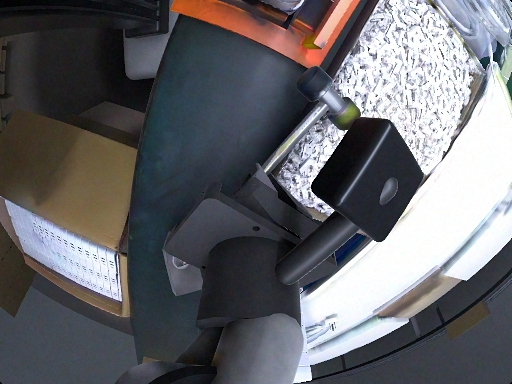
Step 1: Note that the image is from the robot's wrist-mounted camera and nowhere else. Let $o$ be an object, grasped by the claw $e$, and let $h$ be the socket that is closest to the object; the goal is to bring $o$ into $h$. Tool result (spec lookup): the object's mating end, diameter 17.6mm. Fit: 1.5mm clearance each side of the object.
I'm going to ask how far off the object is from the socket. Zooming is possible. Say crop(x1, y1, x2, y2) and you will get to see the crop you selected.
crop(140, 220, 240, 320)
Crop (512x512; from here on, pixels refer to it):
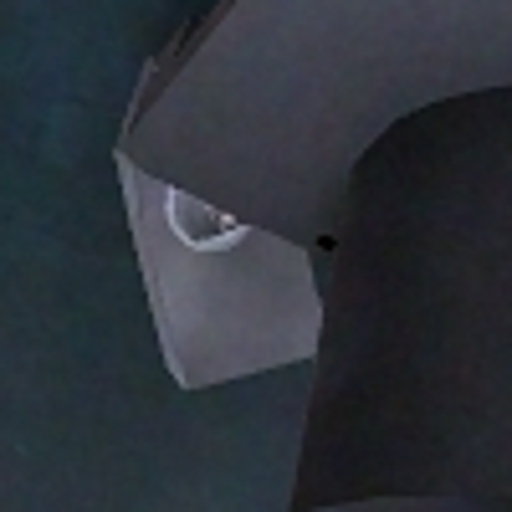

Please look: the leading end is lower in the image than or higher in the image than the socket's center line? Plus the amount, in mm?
lower, 1 mm

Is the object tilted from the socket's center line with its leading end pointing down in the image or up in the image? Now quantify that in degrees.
Can't tell exactly from this view: somewhere between 23 deg up and 53 deg down. I'd look again from closer, or from another side.

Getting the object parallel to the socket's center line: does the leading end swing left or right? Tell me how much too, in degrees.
Unclear from this view: probably between 39 deg left and 37 deg right. I'd look again from closer, or from another side.

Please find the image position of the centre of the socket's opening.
(211, 206)

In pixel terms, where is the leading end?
(223, 214)

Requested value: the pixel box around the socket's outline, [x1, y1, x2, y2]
[173, 167, 248, 244]

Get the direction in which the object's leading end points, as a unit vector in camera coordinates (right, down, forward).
[-0.63, 0.67, 0.40]

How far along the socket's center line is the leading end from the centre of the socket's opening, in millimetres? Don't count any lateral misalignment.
Hard to tell when looking along the axis: about 1 to 33 mm. A look from the side would help.

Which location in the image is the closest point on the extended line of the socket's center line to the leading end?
(223, 211)

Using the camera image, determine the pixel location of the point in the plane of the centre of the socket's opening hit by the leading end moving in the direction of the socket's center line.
(211, 208)
